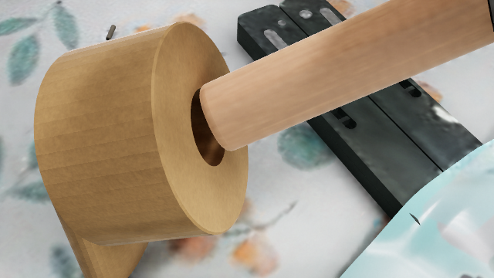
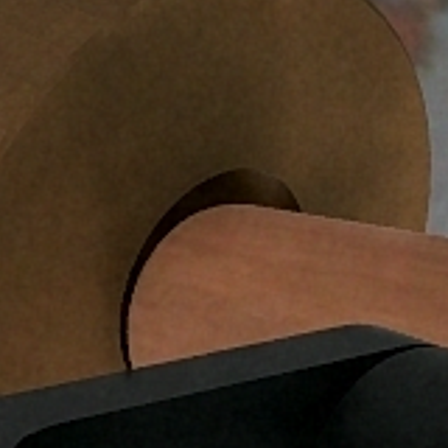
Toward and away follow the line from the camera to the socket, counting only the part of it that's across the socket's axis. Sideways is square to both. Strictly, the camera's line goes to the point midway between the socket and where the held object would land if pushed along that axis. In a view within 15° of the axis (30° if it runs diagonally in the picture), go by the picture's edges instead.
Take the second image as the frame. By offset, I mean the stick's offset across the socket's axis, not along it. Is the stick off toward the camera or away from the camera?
toward the camera

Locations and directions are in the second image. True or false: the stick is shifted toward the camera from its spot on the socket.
True

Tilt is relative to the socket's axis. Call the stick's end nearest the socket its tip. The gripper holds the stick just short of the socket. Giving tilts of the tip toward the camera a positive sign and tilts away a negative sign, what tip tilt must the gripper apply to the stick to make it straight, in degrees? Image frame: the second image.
+14.7°

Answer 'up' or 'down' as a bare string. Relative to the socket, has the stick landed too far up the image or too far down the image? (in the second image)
down

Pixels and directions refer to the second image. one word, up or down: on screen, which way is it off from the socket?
down

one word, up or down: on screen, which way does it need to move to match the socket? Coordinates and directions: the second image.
up

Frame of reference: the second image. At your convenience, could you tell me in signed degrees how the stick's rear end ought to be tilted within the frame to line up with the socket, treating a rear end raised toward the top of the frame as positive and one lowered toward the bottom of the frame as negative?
-7.9°

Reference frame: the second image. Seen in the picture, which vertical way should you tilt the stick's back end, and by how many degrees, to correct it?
Down, 7.9°
